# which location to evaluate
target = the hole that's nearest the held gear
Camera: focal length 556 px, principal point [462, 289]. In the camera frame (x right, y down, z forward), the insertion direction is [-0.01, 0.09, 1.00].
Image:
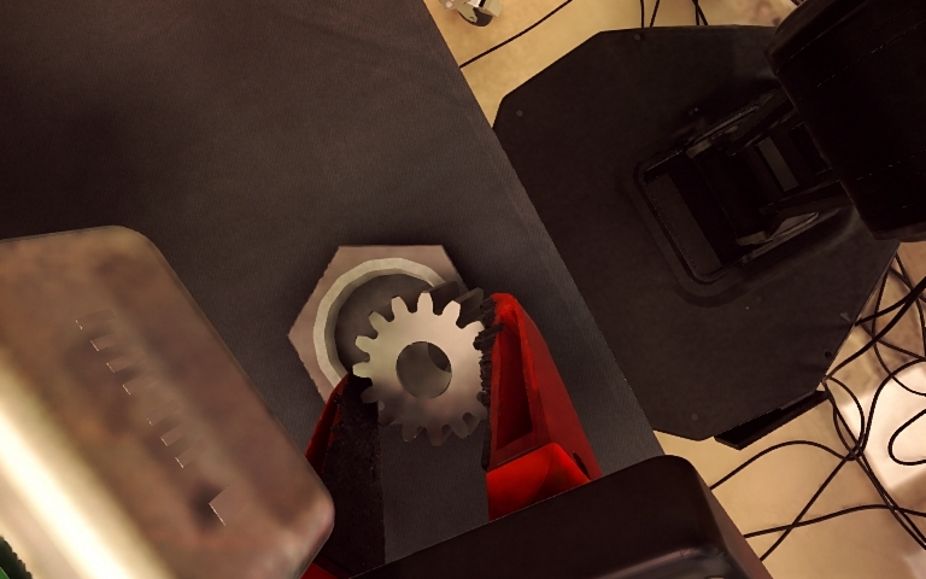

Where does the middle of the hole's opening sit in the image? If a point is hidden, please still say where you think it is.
[390, 333]
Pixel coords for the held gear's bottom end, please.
[451, 348]
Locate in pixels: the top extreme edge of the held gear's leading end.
[446, 280]
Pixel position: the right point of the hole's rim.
[456, 333]
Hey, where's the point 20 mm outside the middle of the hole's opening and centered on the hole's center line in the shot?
[382, 333]
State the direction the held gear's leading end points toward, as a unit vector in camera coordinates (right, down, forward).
[0.27, -0.13, 0.95]
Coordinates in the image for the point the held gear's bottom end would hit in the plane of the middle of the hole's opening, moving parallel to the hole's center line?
[451, 347]
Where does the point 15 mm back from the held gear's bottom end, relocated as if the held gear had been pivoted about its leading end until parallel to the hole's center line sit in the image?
[450, 349]
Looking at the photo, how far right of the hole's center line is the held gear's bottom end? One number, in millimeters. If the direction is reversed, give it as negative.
20.2
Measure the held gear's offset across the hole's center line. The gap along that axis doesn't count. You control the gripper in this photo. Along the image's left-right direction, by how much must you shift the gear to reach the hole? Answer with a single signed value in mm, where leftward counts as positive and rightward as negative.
+20.2 mm
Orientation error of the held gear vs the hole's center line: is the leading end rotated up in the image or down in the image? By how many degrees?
12.3° up
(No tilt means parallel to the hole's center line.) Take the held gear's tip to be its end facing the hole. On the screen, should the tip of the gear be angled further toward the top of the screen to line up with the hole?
No
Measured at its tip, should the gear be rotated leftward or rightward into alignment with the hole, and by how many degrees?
Leftward, 16.3°
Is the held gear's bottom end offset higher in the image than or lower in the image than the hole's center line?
Lower
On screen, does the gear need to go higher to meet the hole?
Yes
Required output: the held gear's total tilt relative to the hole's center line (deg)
20.7
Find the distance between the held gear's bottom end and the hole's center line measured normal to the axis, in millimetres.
20.7
